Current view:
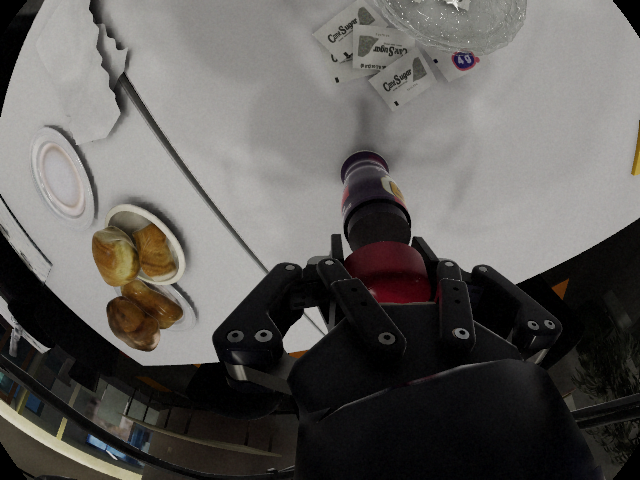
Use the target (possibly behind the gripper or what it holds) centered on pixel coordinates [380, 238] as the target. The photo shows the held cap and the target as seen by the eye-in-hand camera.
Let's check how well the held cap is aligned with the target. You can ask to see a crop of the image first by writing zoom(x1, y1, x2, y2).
zoom(300, 180, 440, 320)
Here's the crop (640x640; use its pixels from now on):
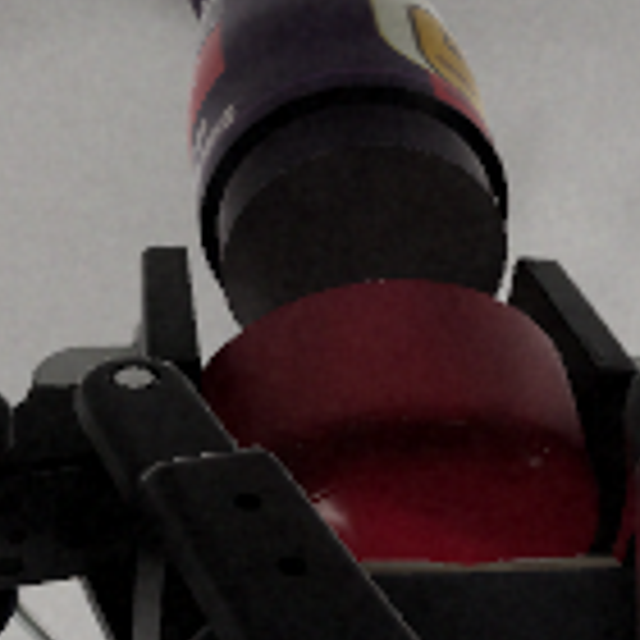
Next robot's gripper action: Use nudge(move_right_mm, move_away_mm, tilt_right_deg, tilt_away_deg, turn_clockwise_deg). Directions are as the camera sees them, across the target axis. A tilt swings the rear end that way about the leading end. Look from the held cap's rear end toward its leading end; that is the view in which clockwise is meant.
nudge(2.8, -3.3, 0, -3, 0)
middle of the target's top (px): (366, 268)
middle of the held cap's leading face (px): (375, 427)
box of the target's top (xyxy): [222, 145, 505, 375]
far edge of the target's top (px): (386, 373)
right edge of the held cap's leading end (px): (567, 388)
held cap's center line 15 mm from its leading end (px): (390, 520)
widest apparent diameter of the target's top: 289 px
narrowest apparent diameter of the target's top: 226 px
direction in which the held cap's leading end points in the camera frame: [0.04, -0.65, 0.76]
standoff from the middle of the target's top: 28.0 mm
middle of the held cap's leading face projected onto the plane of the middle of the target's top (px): (350, 290)
